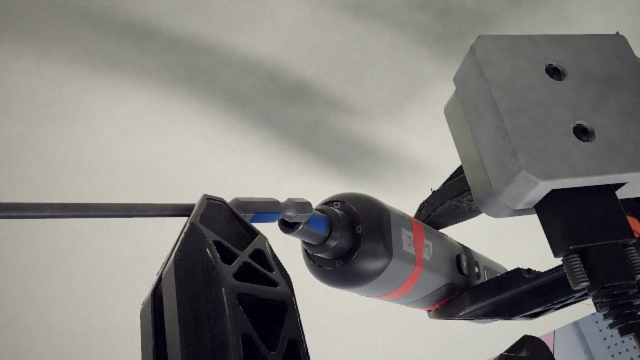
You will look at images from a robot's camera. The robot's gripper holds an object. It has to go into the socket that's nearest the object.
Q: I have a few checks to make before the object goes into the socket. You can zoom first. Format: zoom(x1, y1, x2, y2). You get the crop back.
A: zoom(210, 110, 380, 280)
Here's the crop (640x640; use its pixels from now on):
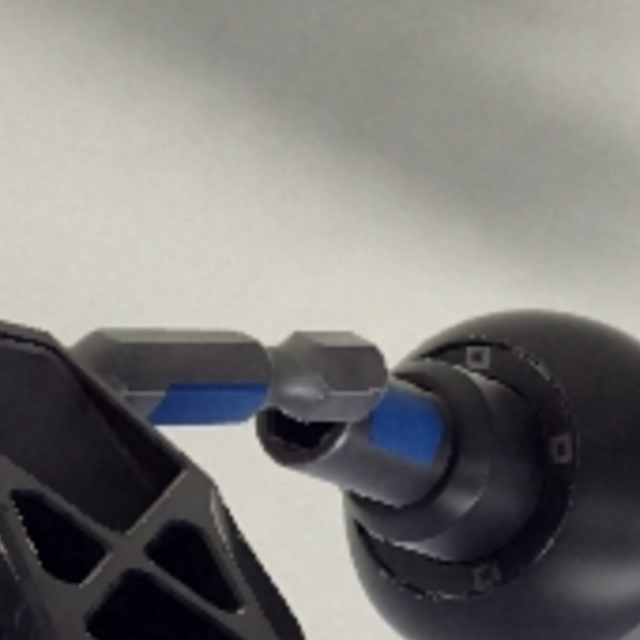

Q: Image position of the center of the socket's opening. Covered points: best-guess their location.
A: (302, 407)

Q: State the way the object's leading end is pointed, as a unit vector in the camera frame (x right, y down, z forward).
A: [0.73, 0.03, 0.68]

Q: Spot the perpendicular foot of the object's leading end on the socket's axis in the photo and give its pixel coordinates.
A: (276, 397)

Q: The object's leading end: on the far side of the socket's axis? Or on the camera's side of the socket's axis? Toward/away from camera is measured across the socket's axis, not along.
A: Camera's side

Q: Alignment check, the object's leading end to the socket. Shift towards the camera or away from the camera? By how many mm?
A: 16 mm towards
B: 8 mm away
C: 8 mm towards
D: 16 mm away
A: B

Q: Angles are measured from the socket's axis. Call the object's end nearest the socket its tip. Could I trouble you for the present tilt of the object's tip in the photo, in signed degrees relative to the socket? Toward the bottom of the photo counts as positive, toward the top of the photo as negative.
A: -16.6°

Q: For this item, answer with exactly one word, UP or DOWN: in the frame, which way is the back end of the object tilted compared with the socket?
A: DOWN

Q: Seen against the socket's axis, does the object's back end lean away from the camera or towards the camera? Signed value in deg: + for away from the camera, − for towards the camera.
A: +8.8

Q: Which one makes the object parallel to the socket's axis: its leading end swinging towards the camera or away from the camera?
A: Away
